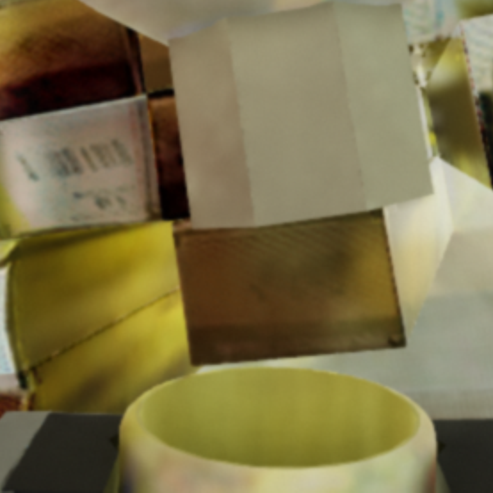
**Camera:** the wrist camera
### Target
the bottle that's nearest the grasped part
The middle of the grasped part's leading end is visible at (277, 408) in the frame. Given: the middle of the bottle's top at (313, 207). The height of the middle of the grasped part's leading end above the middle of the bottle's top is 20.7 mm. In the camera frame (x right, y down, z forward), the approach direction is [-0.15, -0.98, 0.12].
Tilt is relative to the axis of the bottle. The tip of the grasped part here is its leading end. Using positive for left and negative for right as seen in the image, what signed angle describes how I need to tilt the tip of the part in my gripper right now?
9.6°
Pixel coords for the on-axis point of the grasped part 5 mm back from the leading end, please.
(276, 456)
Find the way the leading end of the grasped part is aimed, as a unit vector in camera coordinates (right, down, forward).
[0.02, -0.99, 0.13]
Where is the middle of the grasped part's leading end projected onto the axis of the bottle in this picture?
(341, 393)
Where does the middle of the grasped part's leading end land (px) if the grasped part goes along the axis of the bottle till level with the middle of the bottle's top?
(251, 217)
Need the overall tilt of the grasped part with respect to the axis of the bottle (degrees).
9.6
